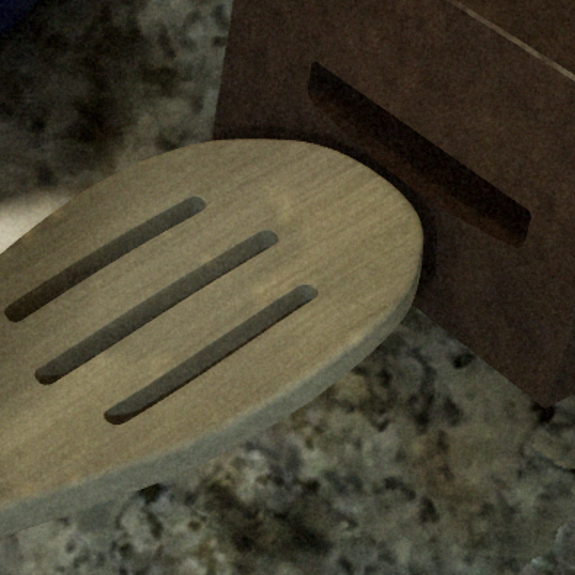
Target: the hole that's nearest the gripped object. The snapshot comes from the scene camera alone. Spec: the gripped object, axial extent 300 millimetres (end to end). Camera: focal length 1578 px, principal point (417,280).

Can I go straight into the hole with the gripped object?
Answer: No. Tilt the gripped object's tail end 10.2° toward the top of the picture and 8.1° nearer to the camera, pivoting on its leading end. Move the gripped object 3 mm toward the top of the picture and 4 mm nearer to the camera. Then slide it straight in.
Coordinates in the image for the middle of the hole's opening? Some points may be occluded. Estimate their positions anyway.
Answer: (411,157)
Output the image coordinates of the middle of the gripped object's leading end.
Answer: (379,184)
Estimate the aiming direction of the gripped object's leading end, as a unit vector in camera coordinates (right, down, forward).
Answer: [0.71, -0.46, 0.53]
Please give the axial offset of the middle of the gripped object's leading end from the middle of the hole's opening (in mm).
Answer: 5 mm
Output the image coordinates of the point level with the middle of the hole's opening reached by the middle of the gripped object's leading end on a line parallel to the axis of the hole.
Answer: (401,177)
